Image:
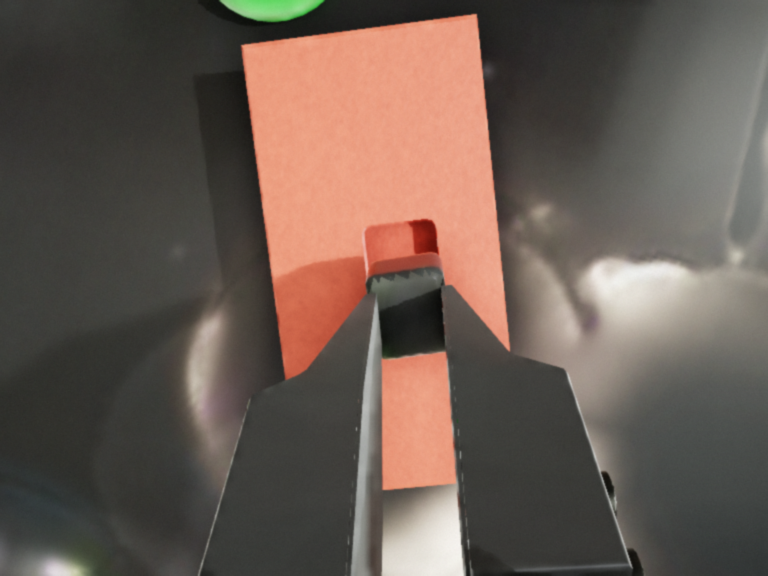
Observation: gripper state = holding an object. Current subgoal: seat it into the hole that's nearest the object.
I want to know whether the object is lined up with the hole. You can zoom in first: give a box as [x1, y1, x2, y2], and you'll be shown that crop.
[270, 150, 520, 400]
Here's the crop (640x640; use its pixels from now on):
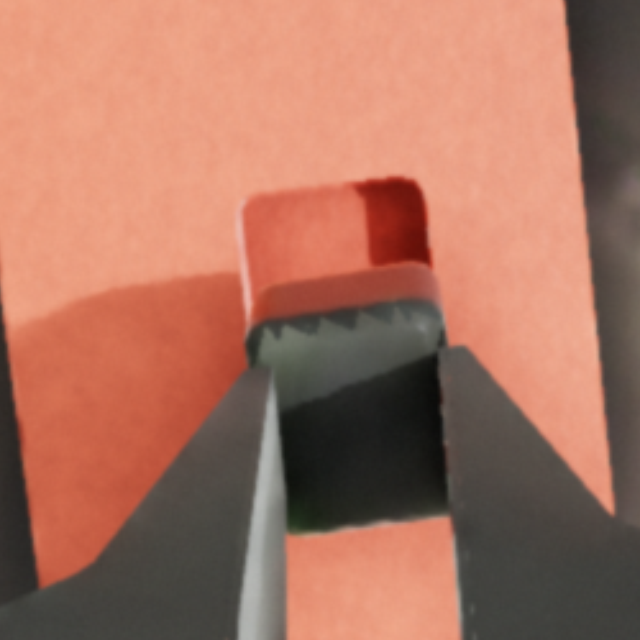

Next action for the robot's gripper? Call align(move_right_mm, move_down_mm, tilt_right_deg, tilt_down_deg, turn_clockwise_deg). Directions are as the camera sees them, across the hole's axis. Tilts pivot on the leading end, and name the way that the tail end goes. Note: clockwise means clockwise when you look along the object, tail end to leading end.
align(-1.6, -3.6, -1, -12, 3)

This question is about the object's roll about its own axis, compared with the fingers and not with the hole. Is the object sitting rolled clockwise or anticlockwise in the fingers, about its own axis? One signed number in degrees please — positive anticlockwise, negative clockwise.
4

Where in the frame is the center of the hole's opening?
x=339, y=293

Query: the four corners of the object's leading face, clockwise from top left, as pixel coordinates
x=250, y=281, x=434, y=252, x=464, y=454, x=286, y=479

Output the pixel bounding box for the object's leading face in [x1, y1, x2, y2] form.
[250, 252, 464, 479]

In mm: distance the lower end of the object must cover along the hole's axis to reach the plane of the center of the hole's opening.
Hard to tell from nearly end-on: about 14 to 28 mm. A side view would settle it.

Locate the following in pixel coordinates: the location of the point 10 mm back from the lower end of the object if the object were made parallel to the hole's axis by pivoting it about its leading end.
x=356, y=388

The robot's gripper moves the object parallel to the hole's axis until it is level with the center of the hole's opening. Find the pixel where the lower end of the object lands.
x=361, y=342
